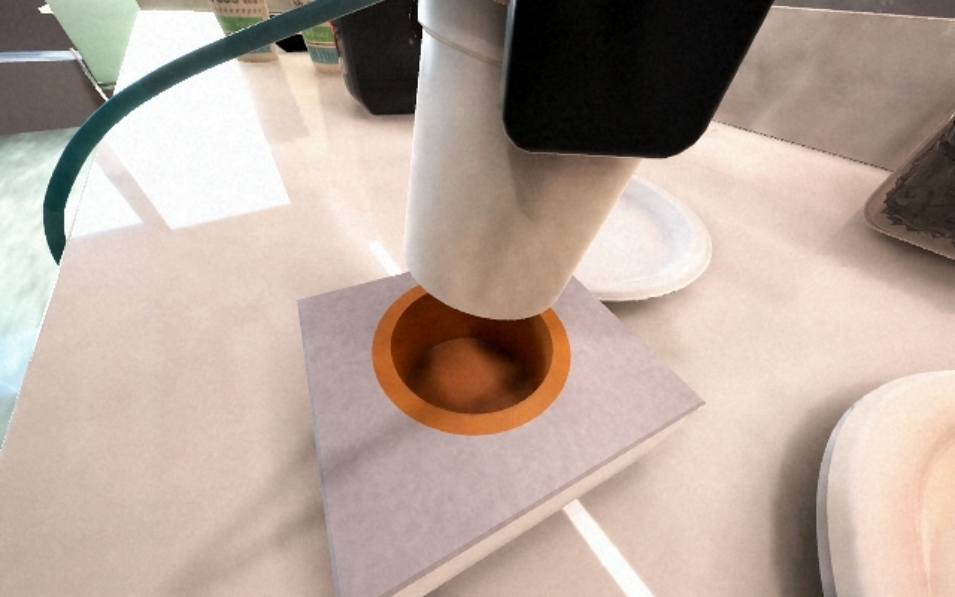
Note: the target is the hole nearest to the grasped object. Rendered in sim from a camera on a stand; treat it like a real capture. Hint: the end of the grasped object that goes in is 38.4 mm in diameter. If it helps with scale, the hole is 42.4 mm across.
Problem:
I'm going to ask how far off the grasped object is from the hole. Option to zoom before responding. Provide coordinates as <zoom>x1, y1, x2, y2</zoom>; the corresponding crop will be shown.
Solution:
<zoom>180, 0, 660, 480</zoom>
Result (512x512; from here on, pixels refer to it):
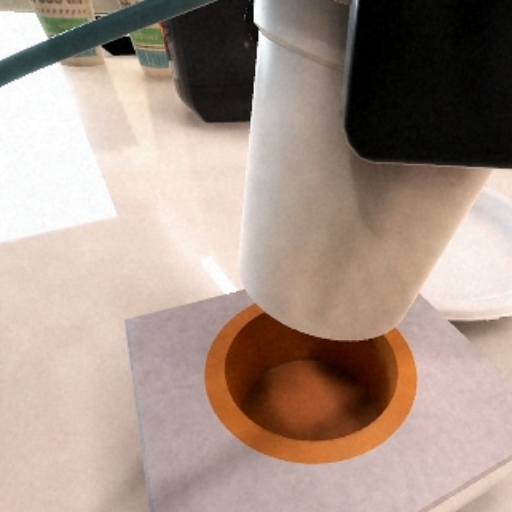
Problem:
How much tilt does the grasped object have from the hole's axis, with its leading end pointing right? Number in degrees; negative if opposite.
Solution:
-10.7
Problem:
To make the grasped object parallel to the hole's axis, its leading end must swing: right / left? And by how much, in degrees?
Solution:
Right, 10.7 deg
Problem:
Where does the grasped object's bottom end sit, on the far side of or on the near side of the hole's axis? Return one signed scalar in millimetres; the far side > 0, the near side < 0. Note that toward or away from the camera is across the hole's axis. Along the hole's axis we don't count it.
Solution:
7.7
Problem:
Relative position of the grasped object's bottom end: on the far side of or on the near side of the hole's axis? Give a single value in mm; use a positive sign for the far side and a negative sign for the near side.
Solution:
7.7
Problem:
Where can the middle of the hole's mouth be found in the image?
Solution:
(312, 359)
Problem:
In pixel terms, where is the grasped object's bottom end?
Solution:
(325, 278)
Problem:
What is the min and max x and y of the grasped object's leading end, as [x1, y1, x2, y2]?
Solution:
[237, 230, 405, 344]
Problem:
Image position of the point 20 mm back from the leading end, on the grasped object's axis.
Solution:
(353, 193)
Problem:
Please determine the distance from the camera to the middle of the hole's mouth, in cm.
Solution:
8.4 cm
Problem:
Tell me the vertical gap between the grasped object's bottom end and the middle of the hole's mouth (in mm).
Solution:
19.6 mm
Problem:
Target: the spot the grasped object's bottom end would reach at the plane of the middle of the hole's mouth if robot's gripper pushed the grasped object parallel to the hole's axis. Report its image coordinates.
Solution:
(320, 336)
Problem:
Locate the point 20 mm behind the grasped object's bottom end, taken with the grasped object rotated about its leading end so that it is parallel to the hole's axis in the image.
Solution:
(333, 190)
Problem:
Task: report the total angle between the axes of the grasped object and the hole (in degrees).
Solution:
10.7 deg
